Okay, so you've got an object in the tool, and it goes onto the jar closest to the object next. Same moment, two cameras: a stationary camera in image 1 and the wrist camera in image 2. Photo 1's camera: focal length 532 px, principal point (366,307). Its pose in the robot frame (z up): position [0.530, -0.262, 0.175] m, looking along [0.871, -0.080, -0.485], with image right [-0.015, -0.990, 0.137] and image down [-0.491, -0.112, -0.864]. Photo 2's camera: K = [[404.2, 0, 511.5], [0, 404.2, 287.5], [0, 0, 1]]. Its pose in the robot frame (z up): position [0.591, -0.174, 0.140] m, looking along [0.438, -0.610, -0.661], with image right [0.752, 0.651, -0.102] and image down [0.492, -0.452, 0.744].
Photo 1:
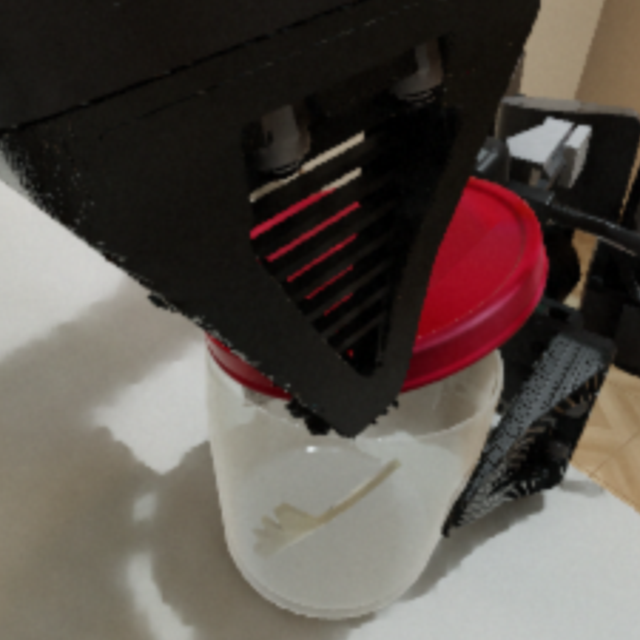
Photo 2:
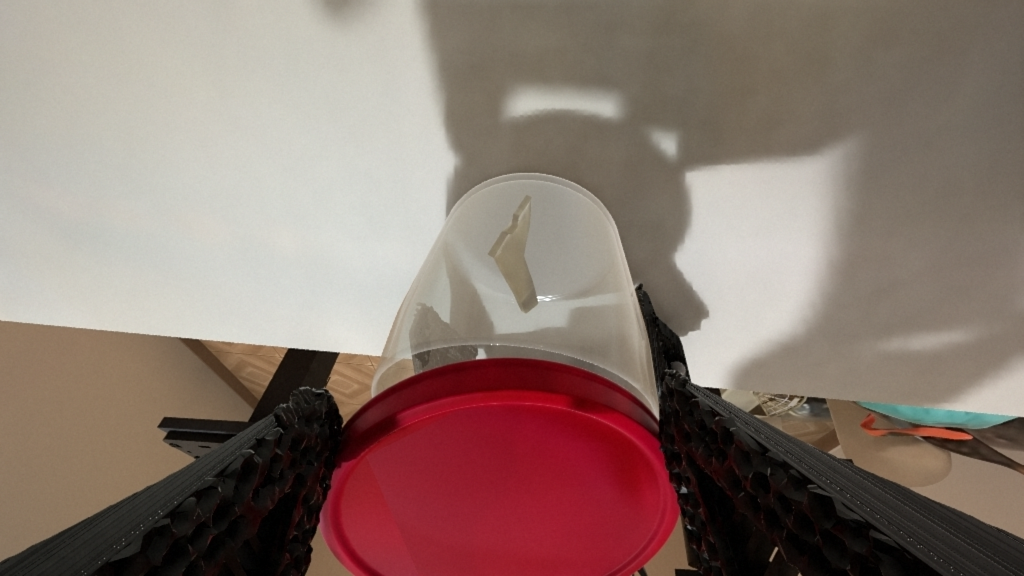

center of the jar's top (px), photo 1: (358,336)
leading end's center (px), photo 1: (369,277)
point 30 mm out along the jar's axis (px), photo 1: (372,248)
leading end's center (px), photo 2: (502,492)
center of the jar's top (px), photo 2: (511,422)
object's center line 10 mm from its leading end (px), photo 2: (503,526)
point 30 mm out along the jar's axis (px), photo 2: (500,527)
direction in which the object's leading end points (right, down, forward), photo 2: [-0.05, -0.47, 0.88]
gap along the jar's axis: 21.0 mm
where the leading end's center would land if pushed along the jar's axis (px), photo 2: (510,422)
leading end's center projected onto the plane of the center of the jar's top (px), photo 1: (360,337)

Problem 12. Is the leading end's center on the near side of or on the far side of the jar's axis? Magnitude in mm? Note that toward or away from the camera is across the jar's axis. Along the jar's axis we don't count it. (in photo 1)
near side, 0.2 mm

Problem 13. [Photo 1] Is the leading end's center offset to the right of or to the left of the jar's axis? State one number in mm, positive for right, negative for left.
0.4

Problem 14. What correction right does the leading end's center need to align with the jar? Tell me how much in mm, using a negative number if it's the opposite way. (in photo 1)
-0.4

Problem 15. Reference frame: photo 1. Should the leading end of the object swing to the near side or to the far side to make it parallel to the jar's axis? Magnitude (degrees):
near side, 9 degrees

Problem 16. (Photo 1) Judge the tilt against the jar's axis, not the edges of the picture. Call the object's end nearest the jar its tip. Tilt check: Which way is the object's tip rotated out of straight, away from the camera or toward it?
The tip is rotated 9° away from the camera.

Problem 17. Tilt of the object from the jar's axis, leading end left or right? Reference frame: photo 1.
right
